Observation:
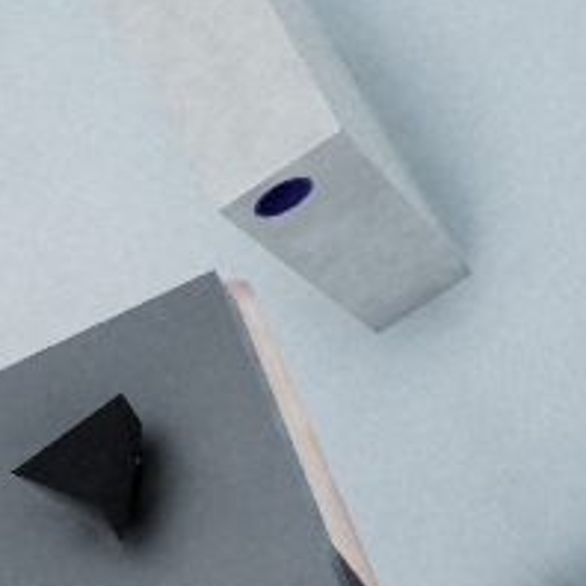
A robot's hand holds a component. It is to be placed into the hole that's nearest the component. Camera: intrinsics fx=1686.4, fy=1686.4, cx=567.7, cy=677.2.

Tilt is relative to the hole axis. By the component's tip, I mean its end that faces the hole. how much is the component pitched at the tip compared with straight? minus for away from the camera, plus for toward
-6°

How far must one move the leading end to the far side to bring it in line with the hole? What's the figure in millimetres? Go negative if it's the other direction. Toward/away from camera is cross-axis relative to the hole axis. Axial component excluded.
2.2

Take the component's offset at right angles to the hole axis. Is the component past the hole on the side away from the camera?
No

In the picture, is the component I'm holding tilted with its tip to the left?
No

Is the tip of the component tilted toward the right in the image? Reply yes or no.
yes
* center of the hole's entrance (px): [283, 197]
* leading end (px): [229, 289]
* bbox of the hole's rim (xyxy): [258, 180, 308, 214]
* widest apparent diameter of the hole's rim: 56 px
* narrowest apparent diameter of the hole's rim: 24 px
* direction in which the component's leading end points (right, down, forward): [-0.40, -0.89, 0.21]
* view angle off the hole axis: 66°

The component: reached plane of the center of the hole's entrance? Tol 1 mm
no
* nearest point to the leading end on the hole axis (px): [314, 252]
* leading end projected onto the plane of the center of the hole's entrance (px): [198, 233]
